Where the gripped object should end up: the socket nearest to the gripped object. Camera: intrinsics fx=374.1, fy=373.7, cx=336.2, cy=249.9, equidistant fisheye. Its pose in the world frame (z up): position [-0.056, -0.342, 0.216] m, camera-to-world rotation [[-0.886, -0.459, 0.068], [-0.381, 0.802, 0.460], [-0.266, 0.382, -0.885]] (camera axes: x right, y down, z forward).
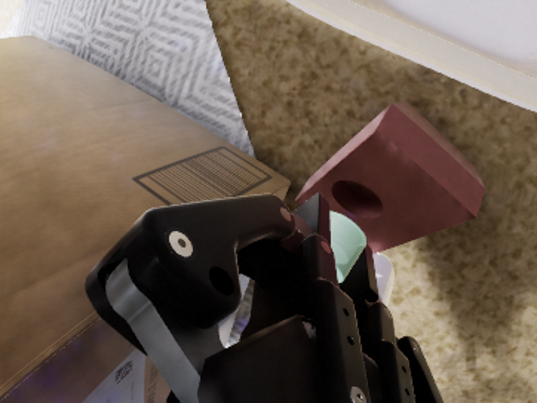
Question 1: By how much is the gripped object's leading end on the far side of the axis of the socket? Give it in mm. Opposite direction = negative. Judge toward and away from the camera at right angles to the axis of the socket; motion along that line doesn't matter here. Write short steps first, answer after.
Leading end at [342, 229], socket at [356, 200]
Gap along the axis ≈ 17.7 mm
Pushed straight in, it lands at [359, 199]
Its miss has a component of 1.8 px to the near side
Scale that way ≈ 1.14 px/mm
Offset = 1.8 / 1.14 = 1.6 mm
=> -1.6
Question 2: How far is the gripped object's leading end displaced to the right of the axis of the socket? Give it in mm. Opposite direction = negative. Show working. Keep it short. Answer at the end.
Leading end at [342, 229], socket at [356, 200]
Gap along the axis ≈ 17.7 mm
Pushed straight in, it lands at [359, 199]
Its miss has a component of 1.9 px right
Scale that way ≈ 2.17 px/mm
Offset = 1.9 / 2.17 = 0.9 mm
=> 0.9
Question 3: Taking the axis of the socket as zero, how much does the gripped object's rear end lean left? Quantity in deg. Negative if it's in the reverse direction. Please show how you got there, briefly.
Leading end at [342, 229]
10 mm back along its center line: [330, 246]
If it were straight, that would be at [332, 247]
The difference has a component of 2.2 px left
At about 2.35 px/mm, that's 2.2 / 2.35 = 0.9 mm
Its rear end leans asin(0.9 / 10) = 5° that way, so its leading end points right
=> 5
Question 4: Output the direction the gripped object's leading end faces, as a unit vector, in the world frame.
[-0.08, -0.62, -0.78]
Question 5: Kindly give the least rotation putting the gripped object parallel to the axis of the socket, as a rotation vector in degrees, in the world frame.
[0, -4, 3]
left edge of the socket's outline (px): [331, 186]
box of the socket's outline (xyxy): [331, 180, 383, 218]
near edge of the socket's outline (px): [364, 186]
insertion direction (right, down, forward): [0.44, -0.81, 0.40]
